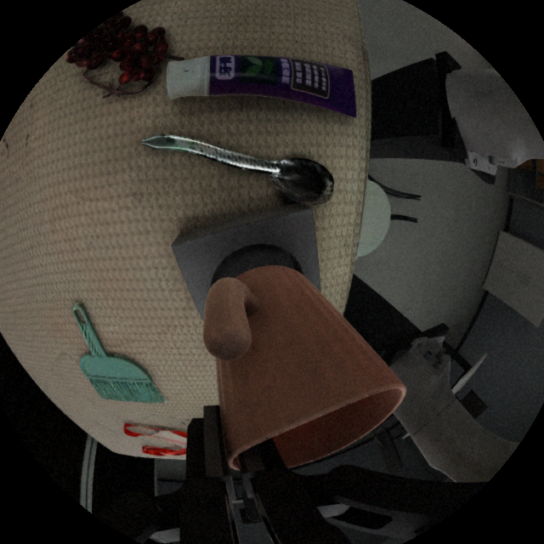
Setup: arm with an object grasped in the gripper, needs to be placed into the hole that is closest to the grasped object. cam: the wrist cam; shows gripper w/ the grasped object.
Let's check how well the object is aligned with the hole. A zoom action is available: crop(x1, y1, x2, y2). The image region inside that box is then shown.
crop(90, 234, 400, 544)
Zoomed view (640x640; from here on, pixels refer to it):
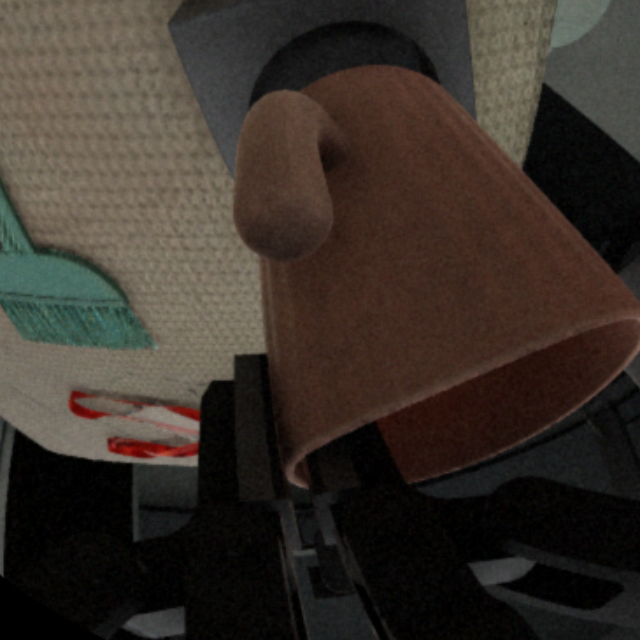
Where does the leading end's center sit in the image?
(364, 161)
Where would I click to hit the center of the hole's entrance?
(348, 116)
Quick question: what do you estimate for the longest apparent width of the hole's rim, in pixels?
196 px
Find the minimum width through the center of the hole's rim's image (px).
168 px
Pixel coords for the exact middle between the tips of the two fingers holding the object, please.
(281, 402)
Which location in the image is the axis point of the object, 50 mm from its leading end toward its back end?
(411, 271)
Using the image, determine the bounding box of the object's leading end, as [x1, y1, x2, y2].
[256, 63, 462, 236]
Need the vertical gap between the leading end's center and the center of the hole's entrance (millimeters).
23.8 mm
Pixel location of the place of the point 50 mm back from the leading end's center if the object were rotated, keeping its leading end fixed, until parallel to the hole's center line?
(406, 271)
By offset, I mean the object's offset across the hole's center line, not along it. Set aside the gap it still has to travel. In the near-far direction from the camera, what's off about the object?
It's too far from the camera.
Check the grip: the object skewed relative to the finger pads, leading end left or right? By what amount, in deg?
right, 1°
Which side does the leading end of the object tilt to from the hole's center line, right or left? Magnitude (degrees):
left, 1°
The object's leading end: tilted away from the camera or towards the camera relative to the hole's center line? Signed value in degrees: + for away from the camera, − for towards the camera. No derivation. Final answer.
-1
